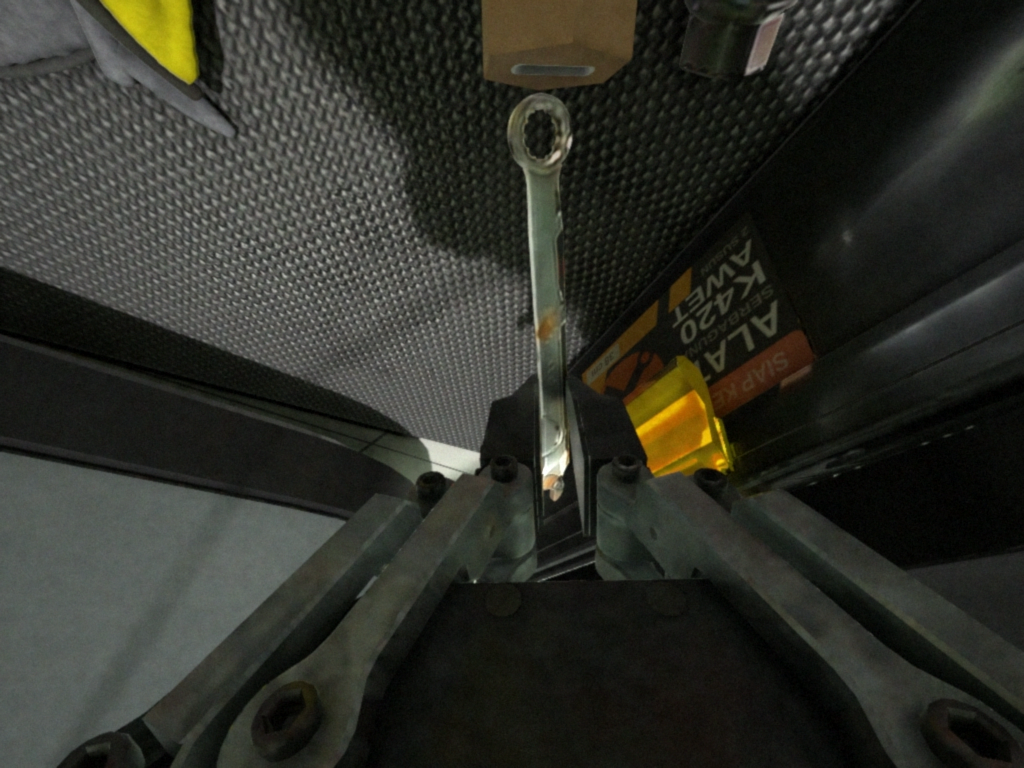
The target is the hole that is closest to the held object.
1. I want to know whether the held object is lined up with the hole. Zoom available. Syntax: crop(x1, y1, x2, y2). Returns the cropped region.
crop(370, 0, 750, 380)
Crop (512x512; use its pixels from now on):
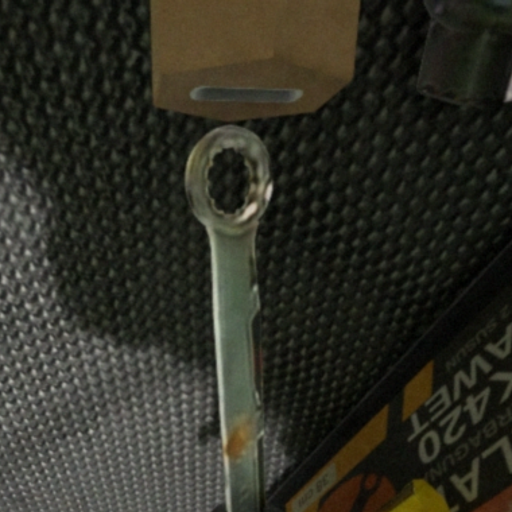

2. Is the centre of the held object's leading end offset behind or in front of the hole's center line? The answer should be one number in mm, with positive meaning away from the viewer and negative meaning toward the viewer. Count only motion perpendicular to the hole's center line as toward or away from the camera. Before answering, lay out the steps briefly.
Leading end at [227, 126], hole at [246, 95]
Gap along the axis ≈ 4.1 mm
Pushed straight in, it lands at [228, 95]
Its miss has a component of 0.4 px away from the viewer
Scale that way ≈ 1.87 px/mm
Offset = 0.4 / 1.87 = 0.2 mm
Answer: 0.2

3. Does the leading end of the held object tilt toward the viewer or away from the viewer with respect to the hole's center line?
Toward

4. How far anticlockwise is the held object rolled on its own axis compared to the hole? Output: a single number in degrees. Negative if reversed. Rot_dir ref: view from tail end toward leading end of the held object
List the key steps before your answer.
Across its leading end, its midline runs from [203, 126] to [250, 125]
Matched to the hole, that would run from [200, 128] to [254, 124]
So it's rolled about 21° clockwise
Answer: -21

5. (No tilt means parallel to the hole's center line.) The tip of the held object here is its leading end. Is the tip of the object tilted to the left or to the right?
The tip is tilted to the left.
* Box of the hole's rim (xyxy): [195, 87, 297, 101]
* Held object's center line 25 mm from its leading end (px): [232, 286]
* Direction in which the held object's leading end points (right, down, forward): [-0.07, -0.86, -0.51]
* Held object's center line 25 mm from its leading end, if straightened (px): [224, 288]
